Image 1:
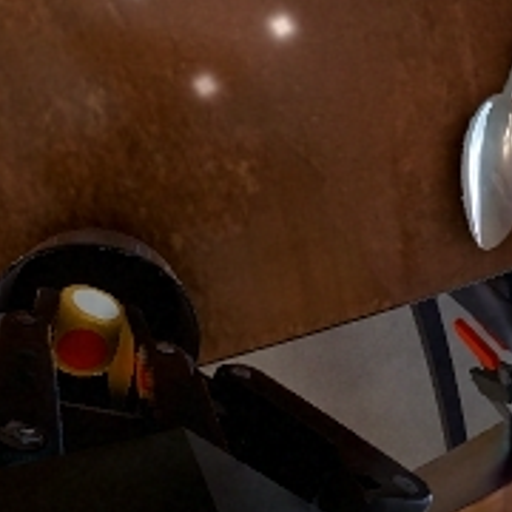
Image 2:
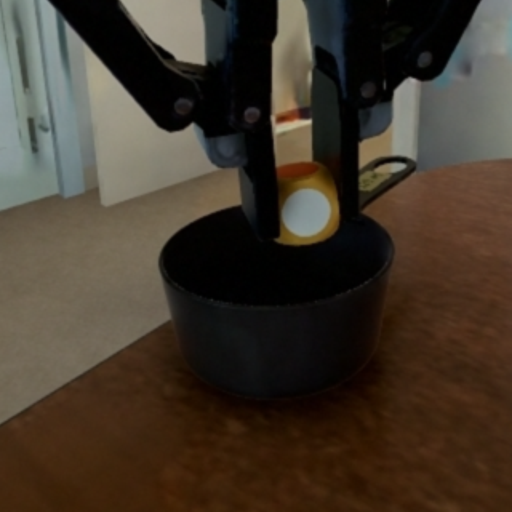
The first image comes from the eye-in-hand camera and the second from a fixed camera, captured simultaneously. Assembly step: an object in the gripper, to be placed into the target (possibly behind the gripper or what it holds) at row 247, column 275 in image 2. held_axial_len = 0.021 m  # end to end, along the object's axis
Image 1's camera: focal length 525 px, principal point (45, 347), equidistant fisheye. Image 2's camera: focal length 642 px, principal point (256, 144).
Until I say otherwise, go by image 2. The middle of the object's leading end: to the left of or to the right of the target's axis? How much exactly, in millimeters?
9.6 mm right
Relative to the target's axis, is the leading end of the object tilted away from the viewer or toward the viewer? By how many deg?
3° toward
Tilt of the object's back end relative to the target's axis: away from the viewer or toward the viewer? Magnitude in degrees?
3° away
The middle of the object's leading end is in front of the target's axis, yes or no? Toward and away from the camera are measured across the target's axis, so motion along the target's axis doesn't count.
yes
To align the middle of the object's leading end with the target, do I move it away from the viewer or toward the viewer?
away
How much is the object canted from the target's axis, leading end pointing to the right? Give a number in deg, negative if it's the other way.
6
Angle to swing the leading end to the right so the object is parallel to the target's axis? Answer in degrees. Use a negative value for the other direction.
-6
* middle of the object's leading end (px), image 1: (85, 312)
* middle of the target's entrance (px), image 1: (85, 347)
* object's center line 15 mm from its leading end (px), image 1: (83, 337)
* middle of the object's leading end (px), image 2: (303, 233)
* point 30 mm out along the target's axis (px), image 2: (273, 168)
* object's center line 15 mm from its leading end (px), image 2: (297, 189)
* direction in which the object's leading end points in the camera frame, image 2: [0.14, 0.96, 0.24]
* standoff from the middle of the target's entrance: 14.2 mm
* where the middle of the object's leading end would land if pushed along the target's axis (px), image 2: (304, 272)
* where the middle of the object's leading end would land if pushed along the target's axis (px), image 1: (89, 296)
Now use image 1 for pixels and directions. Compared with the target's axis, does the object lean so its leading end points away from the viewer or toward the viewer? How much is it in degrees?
5° toward
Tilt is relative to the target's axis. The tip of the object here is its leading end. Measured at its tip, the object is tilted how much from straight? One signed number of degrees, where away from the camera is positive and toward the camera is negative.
-5°
